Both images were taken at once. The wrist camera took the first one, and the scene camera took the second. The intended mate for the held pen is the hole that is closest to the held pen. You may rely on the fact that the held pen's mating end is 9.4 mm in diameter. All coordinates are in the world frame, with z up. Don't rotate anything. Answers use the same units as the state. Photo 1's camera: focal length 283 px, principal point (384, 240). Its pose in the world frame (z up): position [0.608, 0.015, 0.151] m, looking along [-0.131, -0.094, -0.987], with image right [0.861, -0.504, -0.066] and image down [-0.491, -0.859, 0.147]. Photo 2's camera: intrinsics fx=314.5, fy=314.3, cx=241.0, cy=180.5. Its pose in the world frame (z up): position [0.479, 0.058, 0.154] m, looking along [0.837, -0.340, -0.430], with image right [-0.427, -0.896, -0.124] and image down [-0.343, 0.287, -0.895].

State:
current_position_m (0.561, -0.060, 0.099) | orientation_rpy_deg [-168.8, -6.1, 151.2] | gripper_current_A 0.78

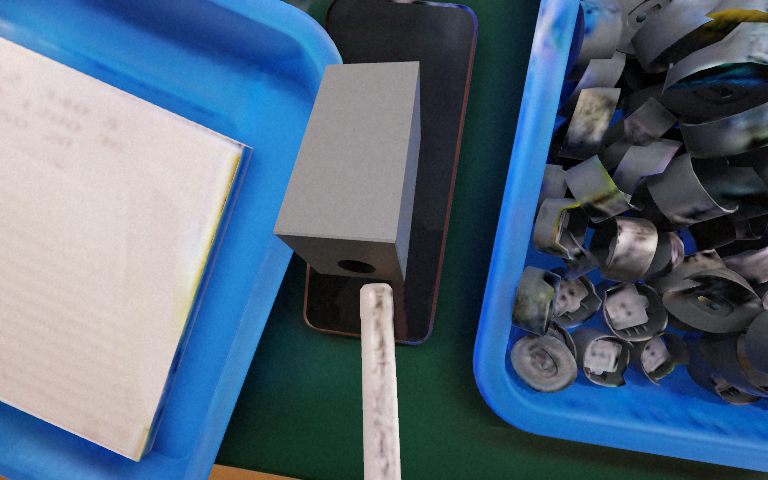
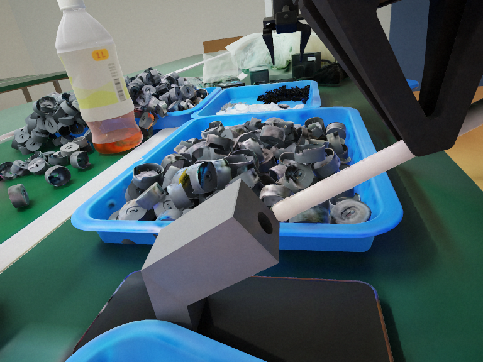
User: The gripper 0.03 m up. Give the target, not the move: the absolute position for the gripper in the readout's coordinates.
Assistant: (0.561, -0.060, 0.129)
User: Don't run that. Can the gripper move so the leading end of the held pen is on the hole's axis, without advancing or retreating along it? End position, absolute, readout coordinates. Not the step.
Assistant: (0.557, -0.056, 0.100)
